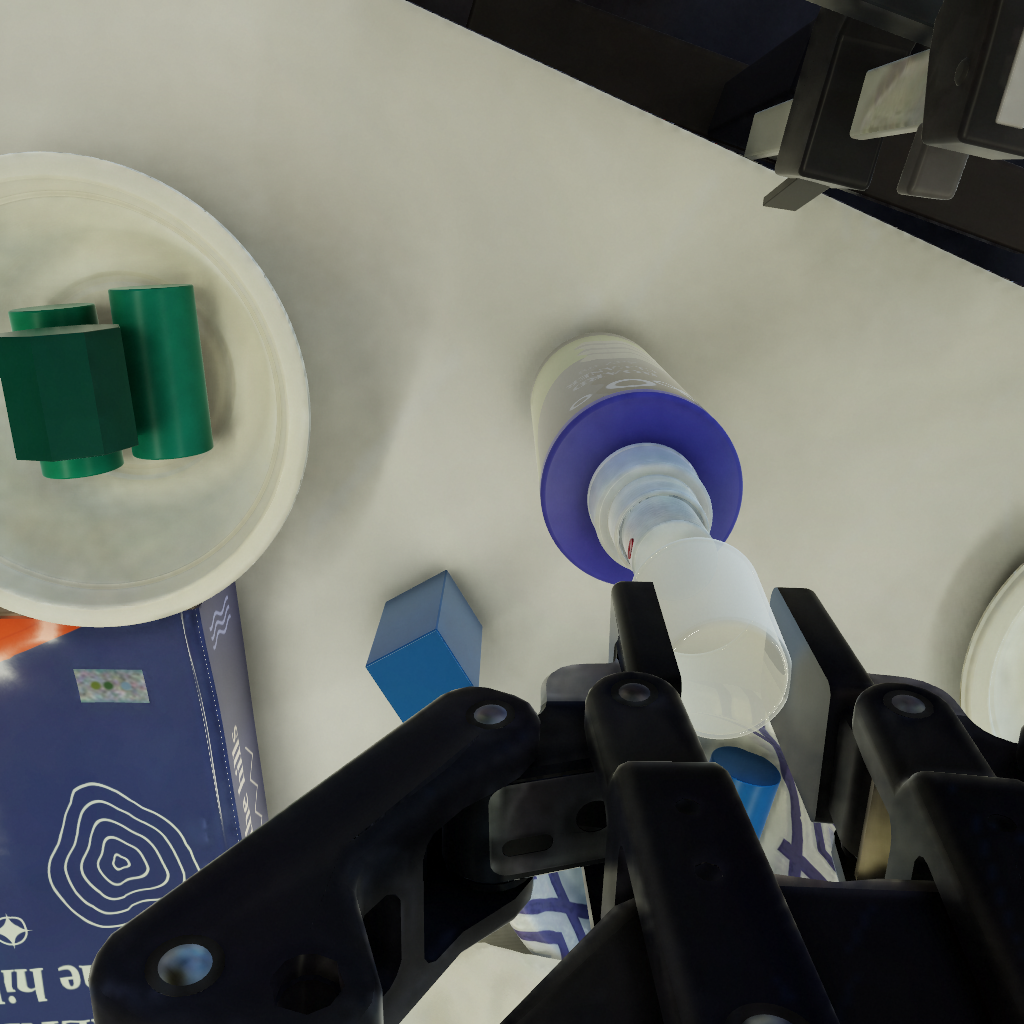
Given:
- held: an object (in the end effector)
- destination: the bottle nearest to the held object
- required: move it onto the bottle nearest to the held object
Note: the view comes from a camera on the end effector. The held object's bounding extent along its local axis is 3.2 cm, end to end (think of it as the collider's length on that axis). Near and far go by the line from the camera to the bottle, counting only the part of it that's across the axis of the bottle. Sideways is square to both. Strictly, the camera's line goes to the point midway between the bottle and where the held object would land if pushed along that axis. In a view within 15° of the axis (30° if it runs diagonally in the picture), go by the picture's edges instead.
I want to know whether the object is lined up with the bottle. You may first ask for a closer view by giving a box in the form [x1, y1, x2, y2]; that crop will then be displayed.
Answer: [580, 450, 820, 690]
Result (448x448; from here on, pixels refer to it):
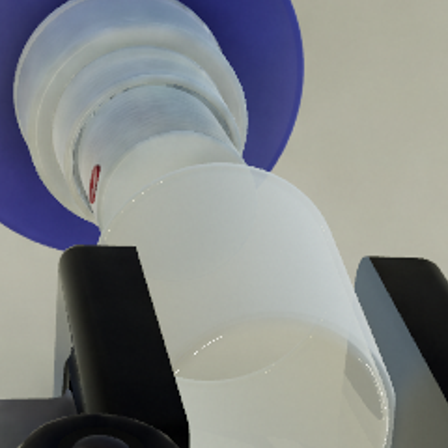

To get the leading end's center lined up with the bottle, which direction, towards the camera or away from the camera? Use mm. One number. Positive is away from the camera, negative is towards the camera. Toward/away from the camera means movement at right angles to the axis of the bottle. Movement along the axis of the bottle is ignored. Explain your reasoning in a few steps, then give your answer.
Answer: Leading end at (213, 276), bottle at (178, 209)
Gap along the axis ≈ 14.9 mm
Pushed straight on, it lands at (189, 225)
Its miss has a component of 19.2 px away from the camera
Scale that way ≈ 8.7 px/mm
Offset = 19.2 / 8.7 = 2.2 mm
=> -2.2

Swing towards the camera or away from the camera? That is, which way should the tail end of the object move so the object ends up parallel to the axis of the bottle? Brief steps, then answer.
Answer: If it were straight, the object would be seen about 24° from end-on
It's seen about 26° from end-on
Its tail end leans 26 - 24 = 2° away from the camera, so its leading end points towards the camera
=> Towards

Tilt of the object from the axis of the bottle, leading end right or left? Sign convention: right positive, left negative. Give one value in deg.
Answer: 2
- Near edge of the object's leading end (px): (165, 173)
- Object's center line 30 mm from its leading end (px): (267, 424)
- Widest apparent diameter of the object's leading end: 248 px
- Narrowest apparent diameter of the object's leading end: 222 px
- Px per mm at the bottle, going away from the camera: 8.7
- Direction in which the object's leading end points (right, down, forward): [0.02, -0.33, 0.94]
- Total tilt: 3°
